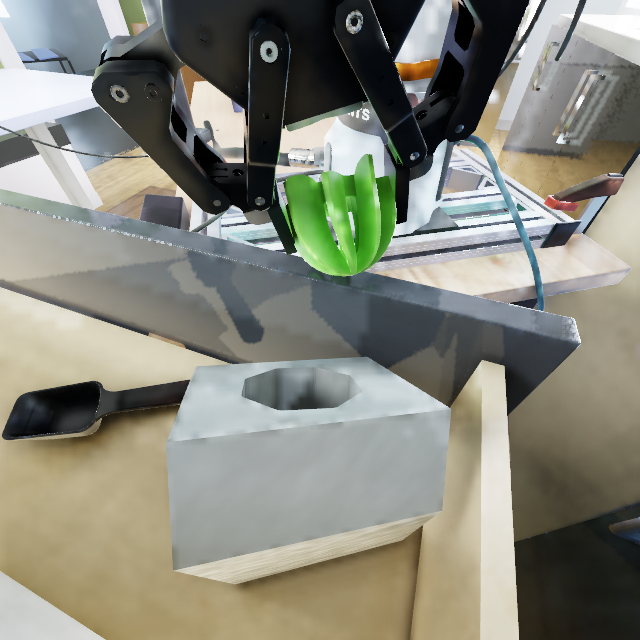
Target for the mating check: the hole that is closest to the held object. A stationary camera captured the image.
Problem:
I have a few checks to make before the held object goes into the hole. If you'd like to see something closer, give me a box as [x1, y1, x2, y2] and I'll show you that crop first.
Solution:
[240, 140, 590, 490]
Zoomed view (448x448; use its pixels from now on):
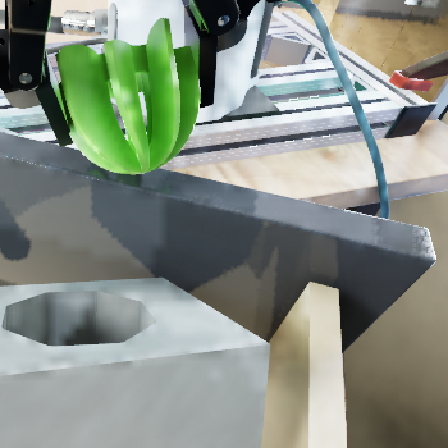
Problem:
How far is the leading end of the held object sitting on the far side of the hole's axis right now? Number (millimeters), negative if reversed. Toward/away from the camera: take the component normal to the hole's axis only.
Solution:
+24.6
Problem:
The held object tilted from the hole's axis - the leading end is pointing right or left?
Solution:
Right
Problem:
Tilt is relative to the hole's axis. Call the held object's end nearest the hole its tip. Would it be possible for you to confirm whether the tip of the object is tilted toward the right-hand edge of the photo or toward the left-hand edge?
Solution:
It is tilted toward the right-hand edge.
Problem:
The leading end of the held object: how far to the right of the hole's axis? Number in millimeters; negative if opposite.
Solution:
+25.2
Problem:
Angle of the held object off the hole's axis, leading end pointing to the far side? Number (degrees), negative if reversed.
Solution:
-6
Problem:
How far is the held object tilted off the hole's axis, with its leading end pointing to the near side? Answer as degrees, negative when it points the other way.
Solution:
+6
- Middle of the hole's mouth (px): [78, 313]
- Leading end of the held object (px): [144, 172]
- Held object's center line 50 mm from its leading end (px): [120, 56]
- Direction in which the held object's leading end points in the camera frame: [0.21, 0.98, 0.04]
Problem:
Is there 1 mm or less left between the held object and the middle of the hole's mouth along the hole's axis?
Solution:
No
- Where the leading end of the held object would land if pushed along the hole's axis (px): [139, 295]
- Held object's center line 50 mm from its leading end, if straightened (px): [148, 49]
